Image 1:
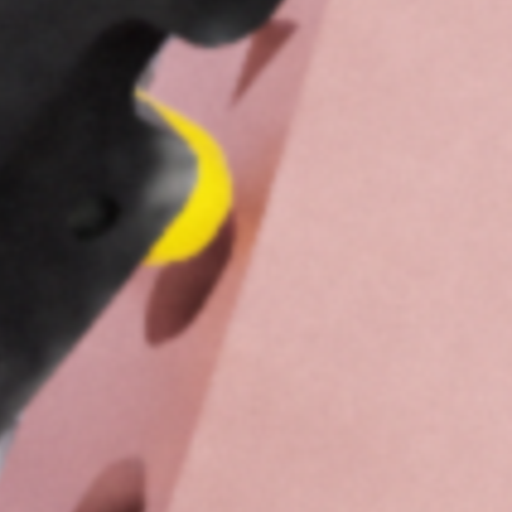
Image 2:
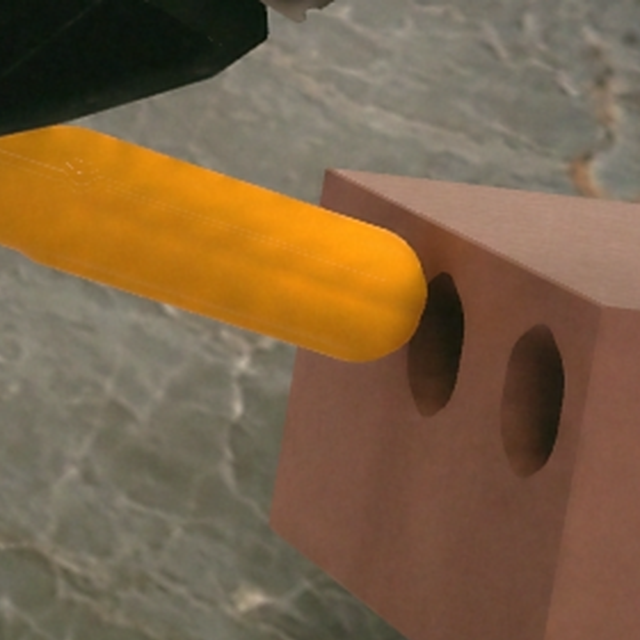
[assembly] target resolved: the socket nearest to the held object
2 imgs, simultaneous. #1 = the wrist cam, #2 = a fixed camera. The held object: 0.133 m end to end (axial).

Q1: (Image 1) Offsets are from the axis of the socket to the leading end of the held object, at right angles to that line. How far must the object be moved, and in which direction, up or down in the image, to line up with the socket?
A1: 6.5 mm down

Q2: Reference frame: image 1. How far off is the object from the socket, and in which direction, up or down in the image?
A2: 6.5 mm up

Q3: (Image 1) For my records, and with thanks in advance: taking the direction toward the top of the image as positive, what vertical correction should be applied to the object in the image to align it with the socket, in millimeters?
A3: -6.5 mm

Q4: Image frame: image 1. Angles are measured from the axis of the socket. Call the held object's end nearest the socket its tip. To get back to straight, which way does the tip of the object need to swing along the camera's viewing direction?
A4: Toward the camera

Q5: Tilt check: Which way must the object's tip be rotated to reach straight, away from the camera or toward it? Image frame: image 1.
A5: The tip must be rotated 13° toward the camera.

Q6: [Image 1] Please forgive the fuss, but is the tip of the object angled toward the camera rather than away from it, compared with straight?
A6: No
